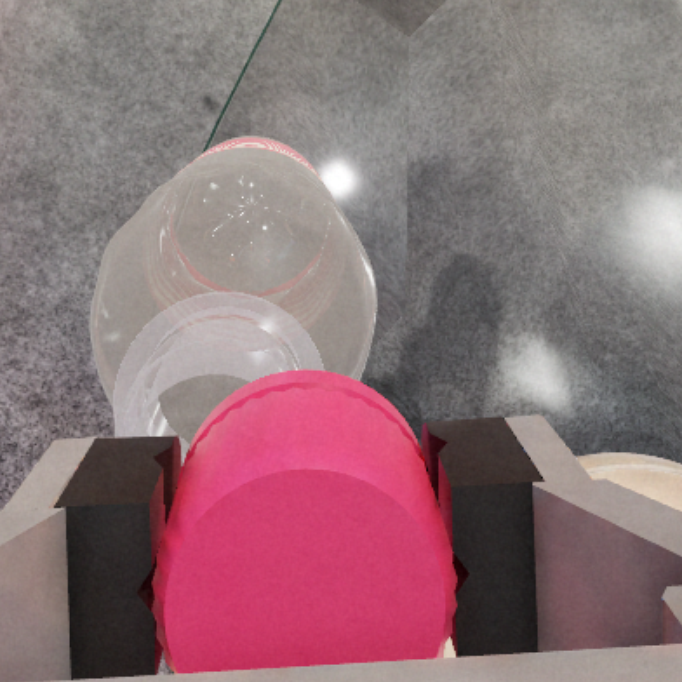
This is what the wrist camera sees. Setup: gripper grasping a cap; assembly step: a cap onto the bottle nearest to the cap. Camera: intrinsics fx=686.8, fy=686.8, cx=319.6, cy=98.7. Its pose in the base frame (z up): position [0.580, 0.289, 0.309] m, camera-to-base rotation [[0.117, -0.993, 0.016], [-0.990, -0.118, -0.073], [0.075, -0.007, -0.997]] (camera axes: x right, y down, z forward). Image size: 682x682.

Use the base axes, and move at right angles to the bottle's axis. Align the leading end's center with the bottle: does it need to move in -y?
No
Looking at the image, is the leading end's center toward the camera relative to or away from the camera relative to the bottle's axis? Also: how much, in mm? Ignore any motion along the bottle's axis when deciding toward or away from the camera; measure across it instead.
2.3 mm away
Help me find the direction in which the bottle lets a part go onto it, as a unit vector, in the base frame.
[0.00, 0.00, -1.00]
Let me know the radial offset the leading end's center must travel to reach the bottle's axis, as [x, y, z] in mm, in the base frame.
[1.3, 11.9, 0.0]
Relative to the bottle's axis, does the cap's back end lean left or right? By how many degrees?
3° left
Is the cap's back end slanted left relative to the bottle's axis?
Yes
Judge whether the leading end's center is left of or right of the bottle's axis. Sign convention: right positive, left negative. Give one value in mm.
11.7
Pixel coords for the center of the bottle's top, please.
[212, 457]
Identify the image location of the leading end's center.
[304, 494]
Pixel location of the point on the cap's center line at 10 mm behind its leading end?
[305, 546]
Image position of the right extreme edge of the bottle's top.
[311, 456]
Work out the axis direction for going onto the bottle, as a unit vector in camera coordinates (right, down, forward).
[-0.07, 0.01, 1.00]
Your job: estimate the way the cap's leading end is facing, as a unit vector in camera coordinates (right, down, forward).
[-0.03, 0.00, 1.00]
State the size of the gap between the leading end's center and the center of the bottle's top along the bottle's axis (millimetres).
4.6
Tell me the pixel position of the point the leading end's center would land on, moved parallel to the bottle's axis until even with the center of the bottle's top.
[302, 474]
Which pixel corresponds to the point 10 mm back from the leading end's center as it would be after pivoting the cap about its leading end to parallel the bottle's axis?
[309, 546]
